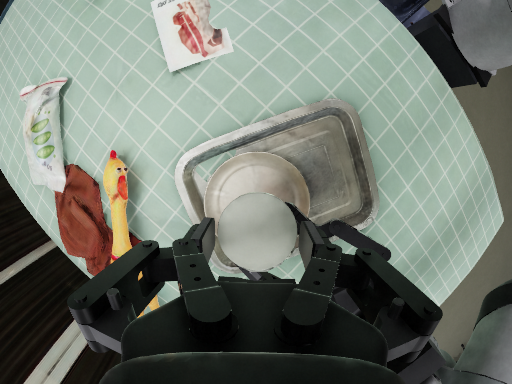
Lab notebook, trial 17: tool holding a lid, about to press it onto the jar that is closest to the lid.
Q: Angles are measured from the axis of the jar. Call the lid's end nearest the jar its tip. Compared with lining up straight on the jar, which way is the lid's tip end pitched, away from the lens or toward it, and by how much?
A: Away from the lens, 11°
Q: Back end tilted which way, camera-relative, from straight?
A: Toward the camera.
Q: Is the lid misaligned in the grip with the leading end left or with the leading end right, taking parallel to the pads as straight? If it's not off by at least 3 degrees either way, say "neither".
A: neither
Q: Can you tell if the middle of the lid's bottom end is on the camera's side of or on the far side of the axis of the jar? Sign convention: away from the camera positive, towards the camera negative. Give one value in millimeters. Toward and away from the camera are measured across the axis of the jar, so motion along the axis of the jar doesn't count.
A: -15.4
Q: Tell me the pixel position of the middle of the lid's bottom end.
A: [259, 230]
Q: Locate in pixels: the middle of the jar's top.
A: [258, 245]
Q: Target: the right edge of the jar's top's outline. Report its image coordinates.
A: [288, 244]
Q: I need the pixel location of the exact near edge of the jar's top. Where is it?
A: [257, 217]
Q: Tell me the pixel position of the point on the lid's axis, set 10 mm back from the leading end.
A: [259, 234]
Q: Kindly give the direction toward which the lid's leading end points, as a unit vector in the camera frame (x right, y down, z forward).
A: [0.01, -0.05, 1.00]
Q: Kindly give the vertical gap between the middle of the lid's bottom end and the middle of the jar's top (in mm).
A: 7.4
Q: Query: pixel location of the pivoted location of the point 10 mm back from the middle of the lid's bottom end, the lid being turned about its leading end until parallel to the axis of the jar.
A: [260, 236]
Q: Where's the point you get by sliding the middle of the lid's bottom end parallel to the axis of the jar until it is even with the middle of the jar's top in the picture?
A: [259, 226]
